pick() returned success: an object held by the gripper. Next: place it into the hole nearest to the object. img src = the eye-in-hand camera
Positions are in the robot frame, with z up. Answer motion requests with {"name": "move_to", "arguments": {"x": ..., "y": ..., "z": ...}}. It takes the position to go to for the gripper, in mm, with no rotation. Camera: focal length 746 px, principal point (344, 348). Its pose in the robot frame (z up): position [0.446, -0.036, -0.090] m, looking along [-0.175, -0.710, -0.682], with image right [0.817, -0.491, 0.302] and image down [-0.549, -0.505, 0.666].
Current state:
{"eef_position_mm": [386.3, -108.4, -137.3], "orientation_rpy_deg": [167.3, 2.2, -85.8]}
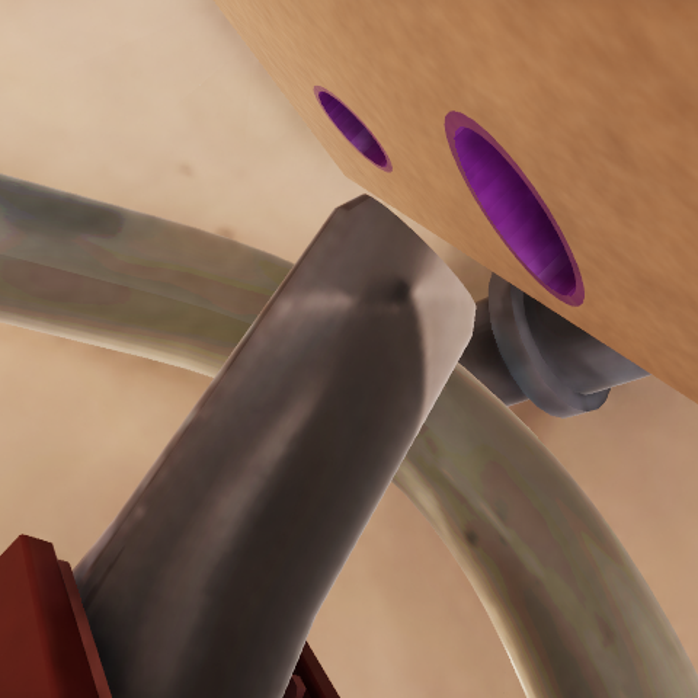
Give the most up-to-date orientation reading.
[167.3, 2.2, -85.8]
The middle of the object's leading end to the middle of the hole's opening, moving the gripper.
{"name": "move_to", "arguments": {"x": 400.2, "y": -123.3, "z": -148.1}}
